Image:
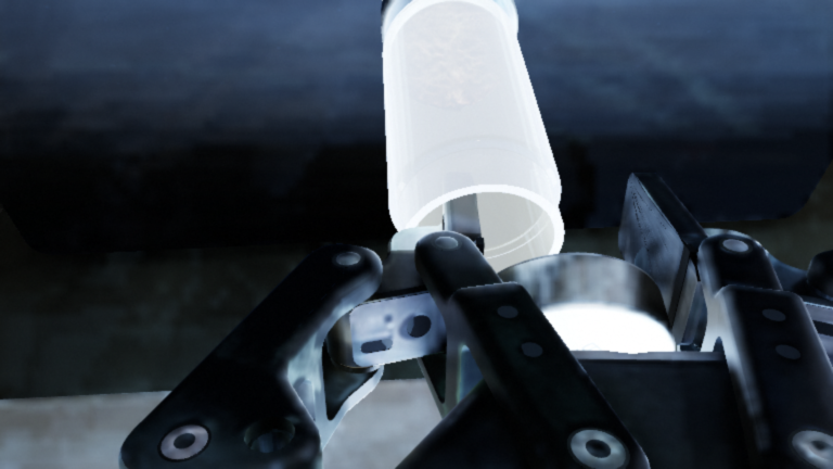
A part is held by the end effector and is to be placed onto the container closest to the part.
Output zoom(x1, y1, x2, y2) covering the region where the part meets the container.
zoom(330, 39, 760, 469)
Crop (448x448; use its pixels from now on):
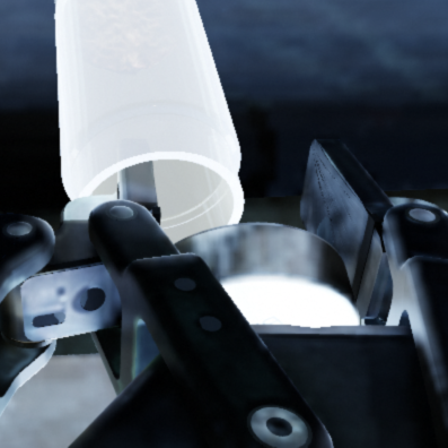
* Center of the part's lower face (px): (240, 286)
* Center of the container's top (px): (158, 214)
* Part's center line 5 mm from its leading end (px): (243, 305)
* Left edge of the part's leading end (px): (141, 298)
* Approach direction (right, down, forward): [-0.05, -0.73, 0.69]
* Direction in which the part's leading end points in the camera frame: [0.02, -0.74, 0.67]
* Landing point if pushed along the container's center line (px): (227, 234)
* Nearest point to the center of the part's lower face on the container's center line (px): (167, 267)
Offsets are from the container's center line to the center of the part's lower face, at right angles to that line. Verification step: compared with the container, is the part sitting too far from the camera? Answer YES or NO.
YES
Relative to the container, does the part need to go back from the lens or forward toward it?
Forward toward the lens, 12 mm.
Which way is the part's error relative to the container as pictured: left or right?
Right
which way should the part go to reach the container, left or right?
left
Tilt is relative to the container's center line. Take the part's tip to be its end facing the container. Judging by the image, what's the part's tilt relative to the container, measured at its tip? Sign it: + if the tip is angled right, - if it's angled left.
4°
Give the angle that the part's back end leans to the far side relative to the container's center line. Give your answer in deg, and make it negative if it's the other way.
0
